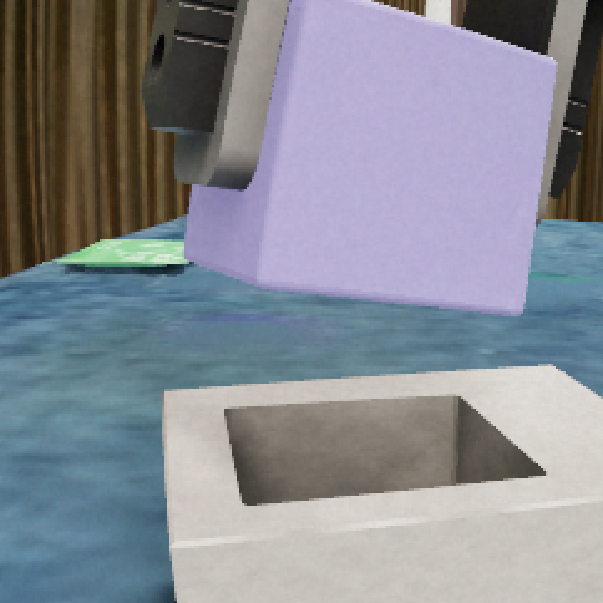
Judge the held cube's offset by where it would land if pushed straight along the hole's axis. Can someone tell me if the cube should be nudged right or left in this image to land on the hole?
It should be nudged right.

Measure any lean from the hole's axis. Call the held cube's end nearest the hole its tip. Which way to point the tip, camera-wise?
Away from the camera.

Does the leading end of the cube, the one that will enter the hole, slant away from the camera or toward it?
toward

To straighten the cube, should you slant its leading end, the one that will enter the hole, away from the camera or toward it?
away

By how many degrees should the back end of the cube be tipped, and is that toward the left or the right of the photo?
9°, toward the left.

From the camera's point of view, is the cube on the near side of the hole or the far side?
The near side.
